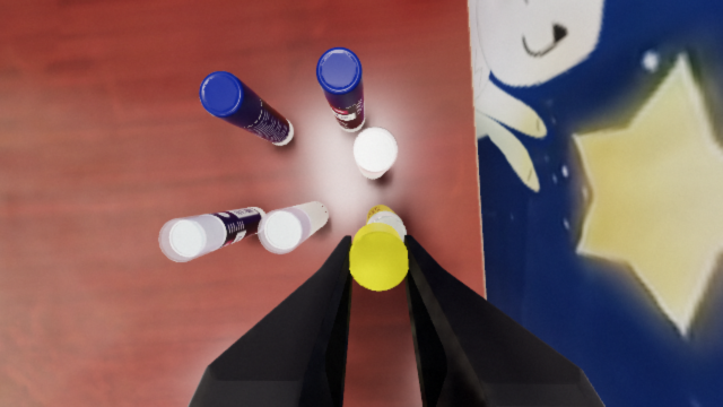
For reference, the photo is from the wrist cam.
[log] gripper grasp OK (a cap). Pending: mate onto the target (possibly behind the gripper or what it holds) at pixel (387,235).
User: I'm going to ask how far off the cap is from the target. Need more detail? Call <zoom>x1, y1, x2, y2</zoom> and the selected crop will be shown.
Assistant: <zoom>300, 180, 420, 300</zoom>
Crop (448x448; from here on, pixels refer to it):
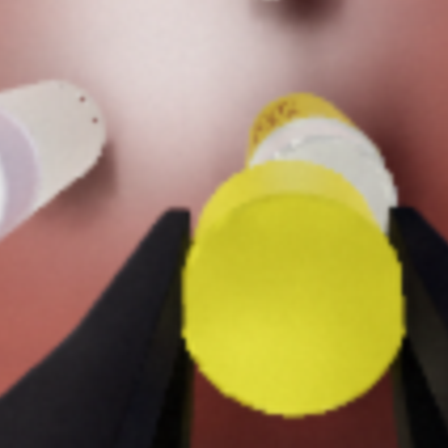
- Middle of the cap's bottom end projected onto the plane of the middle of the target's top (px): (283, 225)
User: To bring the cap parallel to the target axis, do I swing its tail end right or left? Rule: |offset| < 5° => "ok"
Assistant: ok
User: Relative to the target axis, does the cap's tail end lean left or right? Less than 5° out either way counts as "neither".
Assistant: neither
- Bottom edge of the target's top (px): (323, 281)
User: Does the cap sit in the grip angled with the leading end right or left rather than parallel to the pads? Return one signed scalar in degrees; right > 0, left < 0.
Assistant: 0
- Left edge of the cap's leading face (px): (194, 250)
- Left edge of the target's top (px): (250, 207)
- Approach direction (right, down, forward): [0.03, -0.06, 1.00]
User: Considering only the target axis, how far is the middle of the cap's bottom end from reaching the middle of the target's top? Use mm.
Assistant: Unclear when looking along the axis: roughly 7 to 23 mm. A look from the side would help.
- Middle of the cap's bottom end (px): (287, 250)
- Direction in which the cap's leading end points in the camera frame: [0.04, -0.08, 1.00]
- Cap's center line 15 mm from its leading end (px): (290, 281)
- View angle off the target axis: 11°
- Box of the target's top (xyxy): [250, 135, 398, 280]
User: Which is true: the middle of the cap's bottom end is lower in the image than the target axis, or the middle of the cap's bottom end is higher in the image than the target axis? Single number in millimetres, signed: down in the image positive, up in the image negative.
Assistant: +2.6
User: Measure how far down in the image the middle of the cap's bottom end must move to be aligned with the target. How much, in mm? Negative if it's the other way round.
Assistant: -2.6
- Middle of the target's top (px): (324, 208)
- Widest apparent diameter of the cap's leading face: 186 px
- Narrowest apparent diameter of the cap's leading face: 182 px
